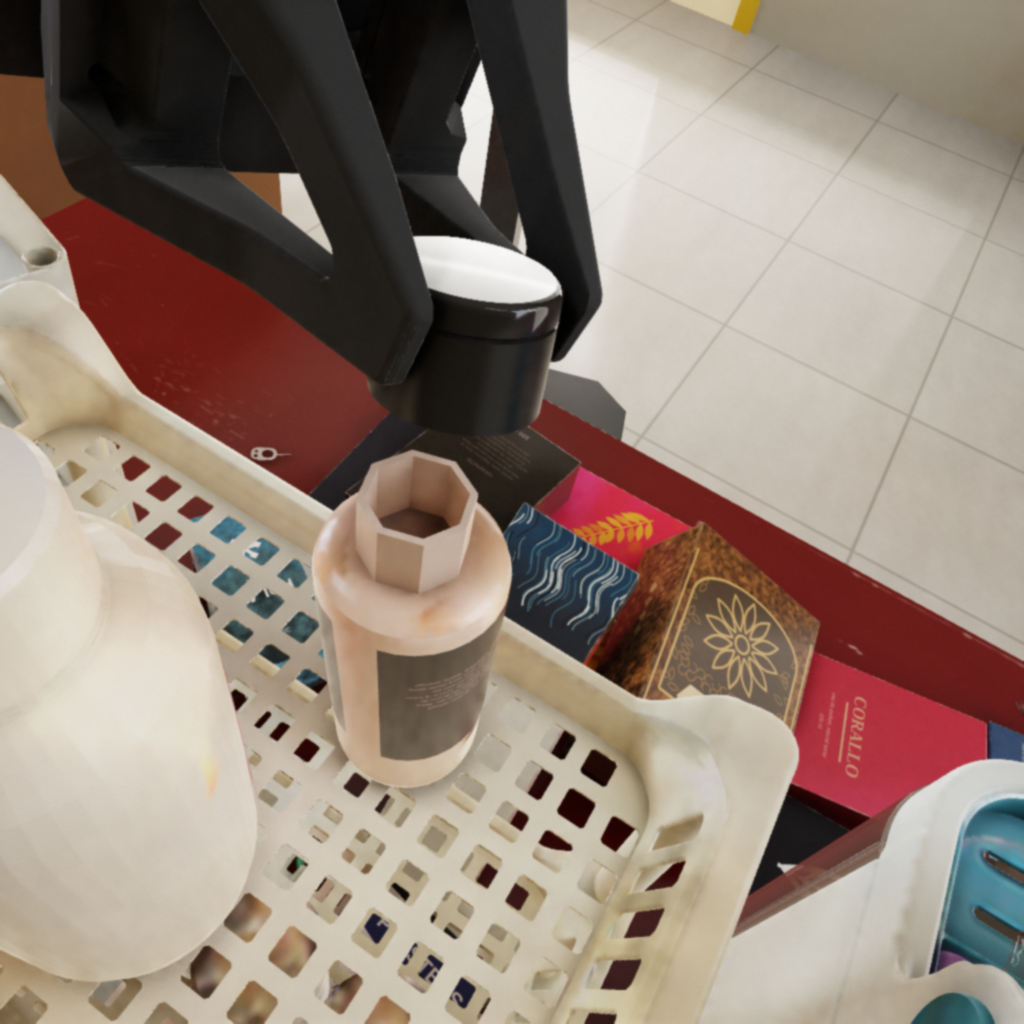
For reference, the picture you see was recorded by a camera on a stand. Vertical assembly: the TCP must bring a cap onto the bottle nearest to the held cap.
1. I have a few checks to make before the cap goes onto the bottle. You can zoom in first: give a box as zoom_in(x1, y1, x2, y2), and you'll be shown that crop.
zoom_in(210, 140, 680, 610)
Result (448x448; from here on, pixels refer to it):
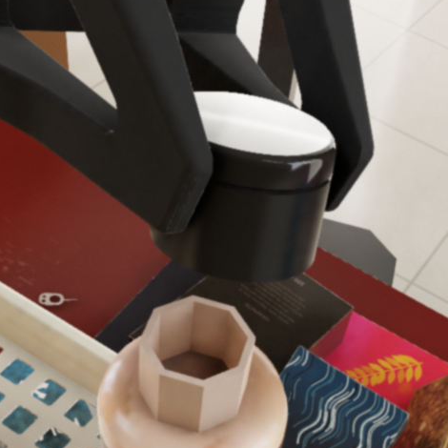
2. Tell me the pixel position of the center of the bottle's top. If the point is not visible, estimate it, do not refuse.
(198, 339)
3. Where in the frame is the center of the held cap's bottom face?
(233, 239)
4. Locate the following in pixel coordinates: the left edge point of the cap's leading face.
(149, 225)
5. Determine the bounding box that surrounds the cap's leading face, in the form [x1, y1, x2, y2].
[149, 202, 314, 282]
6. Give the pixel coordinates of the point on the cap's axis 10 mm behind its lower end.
(243, 180)
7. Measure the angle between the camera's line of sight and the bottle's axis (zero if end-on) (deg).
38
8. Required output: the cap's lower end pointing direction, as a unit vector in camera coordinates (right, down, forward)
[-0.19, 0.81, 0.56]
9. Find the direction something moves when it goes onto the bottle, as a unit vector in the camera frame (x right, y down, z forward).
[-0.15, 0.60, 0.78]
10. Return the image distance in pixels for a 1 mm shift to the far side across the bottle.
4.2
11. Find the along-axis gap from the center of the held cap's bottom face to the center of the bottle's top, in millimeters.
28.7
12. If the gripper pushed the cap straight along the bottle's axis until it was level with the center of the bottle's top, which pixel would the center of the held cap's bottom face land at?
(218, 349)
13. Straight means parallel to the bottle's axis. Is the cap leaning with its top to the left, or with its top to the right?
Top to the right
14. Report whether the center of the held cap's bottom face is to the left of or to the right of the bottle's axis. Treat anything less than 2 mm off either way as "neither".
Right
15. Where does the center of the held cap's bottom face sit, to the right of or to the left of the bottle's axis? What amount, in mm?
4.0 mm right
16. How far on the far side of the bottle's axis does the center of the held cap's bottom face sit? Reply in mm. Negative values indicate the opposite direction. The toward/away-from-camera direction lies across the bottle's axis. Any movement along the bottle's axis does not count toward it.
-1.8
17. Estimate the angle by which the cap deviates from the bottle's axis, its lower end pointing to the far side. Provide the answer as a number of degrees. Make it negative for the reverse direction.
-17
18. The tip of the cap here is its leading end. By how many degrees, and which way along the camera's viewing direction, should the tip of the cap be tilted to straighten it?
17° away from the camera
